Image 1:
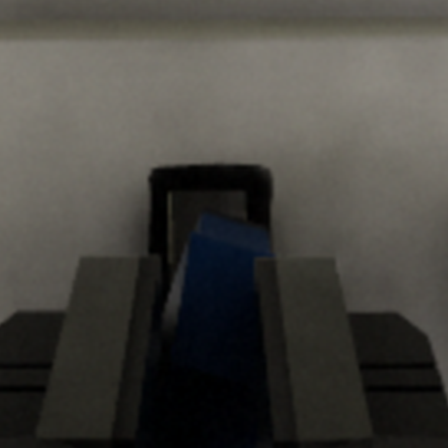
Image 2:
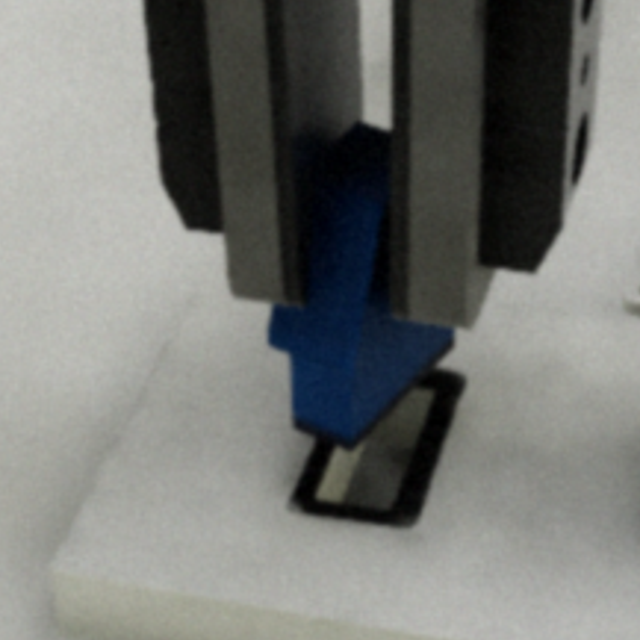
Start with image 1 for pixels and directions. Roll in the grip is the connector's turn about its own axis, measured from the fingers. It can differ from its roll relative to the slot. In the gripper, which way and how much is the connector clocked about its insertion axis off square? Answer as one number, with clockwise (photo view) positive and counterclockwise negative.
17.6°
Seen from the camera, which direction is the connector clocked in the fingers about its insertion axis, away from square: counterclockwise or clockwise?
clockwise
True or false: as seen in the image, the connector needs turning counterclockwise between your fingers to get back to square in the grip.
True
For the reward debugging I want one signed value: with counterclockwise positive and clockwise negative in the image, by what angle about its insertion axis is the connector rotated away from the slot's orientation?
-18.3°
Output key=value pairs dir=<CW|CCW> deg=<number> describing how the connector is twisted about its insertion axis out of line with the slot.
dir=CW deg=18.3
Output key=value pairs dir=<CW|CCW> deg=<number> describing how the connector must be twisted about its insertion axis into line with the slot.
dir=CCW deg=18.3
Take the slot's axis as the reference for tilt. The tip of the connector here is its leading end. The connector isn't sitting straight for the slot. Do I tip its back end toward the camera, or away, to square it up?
Toward
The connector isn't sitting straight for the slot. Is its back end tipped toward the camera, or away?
Away
